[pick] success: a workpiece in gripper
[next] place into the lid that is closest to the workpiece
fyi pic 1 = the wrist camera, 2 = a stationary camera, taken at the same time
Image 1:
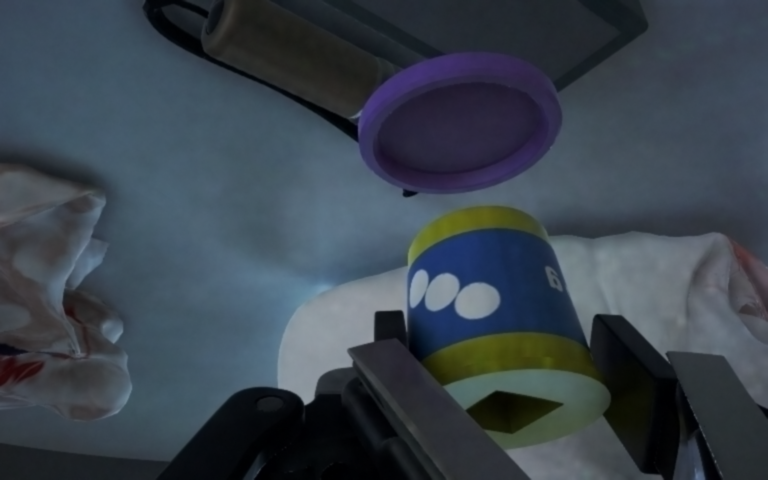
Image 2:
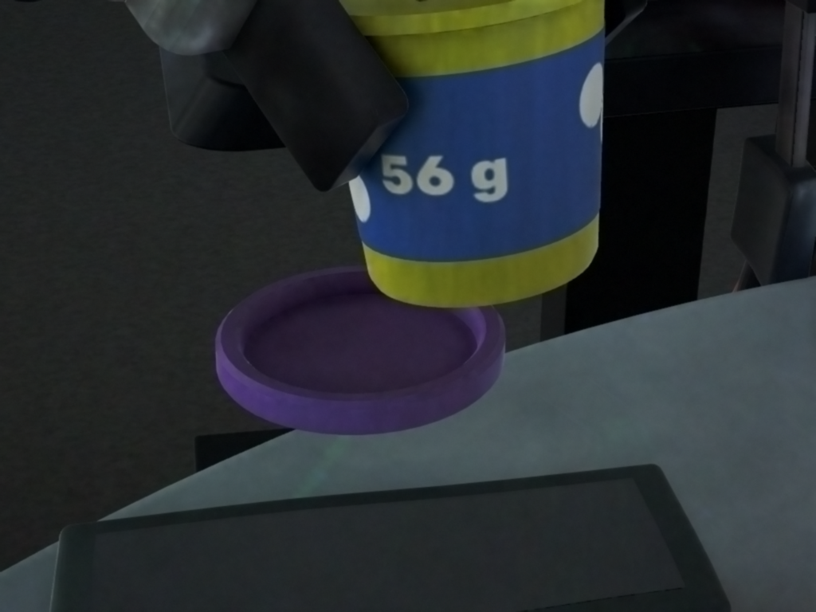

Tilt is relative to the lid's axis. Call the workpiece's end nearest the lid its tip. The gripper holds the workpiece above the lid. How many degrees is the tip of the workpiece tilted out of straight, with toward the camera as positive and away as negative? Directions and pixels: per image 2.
+6°
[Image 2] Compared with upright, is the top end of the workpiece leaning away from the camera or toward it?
away
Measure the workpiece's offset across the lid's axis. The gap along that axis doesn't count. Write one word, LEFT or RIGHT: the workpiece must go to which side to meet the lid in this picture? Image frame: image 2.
LEFT
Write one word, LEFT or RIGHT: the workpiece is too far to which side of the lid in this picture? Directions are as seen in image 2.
RIGHT
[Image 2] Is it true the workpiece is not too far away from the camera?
Yes
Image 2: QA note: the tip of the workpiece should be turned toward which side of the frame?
Left
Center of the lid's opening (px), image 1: (459, 141)
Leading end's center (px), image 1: (477, 248)
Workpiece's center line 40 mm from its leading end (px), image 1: (499, 384)
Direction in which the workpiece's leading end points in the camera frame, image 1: [-0.05, -0.80, 0.60]
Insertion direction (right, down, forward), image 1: [-0.06, -0.88, 0.47]
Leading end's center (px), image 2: (483, 263)
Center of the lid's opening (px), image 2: (359, 328)
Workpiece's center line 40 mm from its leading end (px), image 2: (453, 21)
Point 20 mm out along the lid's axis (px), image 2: (355, 224)
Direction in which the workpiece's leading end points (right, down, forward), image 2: [0.13, 0.92, 0.37]
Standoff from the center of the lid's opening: 18.4 mm
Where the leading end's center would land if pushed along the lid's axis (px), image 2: (483, 362)
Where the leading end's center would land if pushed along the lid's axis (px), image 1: (469, 191)
